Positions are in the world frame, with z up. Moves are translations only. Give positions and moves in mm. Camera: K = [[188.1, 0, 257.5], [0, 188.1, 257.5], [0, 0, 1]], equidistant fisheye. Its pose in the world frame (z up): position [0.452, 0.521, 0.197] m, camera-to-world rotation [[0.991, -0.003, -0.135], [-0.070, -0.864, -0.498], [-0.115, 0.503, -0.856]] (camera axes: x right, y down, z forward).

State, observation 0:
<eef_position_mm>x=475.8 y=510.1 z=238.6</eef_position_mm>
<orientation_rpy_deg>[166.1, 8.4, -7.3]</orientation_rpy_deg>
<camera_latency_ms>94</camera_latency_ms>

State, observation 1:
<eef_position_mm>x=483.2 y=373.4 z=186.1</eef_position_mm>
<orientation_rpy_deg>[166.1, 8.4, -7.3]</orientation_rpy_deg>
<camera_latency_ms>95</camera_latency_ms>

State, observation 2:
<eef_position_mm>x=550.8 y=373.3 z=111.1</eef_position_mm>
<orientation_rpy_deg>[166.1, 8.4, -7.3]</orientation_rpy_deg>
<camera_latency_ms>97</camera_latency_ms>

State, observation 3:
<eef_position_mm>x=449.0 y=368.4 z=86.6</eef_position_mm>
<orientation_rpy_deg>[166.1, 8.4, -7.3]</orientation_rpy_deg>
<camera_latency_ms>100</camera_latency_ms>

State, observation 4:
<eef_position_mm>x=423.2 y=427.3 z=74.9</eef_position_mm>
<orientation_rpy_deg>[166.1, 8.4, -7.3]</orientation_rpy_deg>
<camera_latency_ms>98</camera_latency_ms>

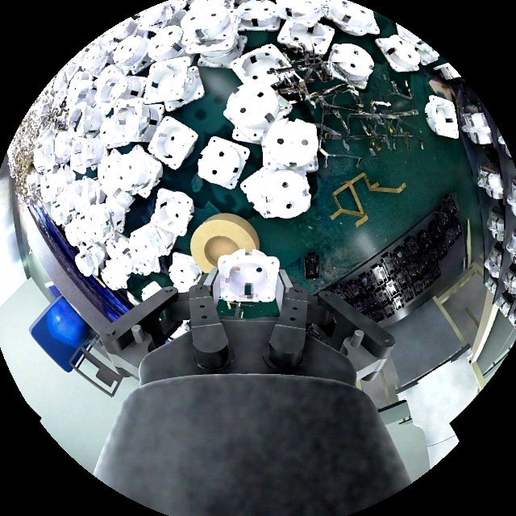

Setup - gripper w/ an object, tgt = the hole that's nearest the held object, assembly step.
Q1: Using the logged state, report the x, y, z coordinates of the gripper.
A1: x=423.2 y=427.3 z=74.9
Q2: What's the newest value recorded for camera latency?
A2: 98 ms
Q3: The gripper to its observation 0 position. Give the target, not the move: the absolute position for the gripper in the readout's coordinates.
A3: x=475.8 y=510.1 z=238.6
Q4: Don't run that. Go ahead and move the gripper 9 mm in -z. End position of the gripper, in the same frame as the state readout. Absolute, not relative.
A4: x=423.2 y=427.3 z=65.9
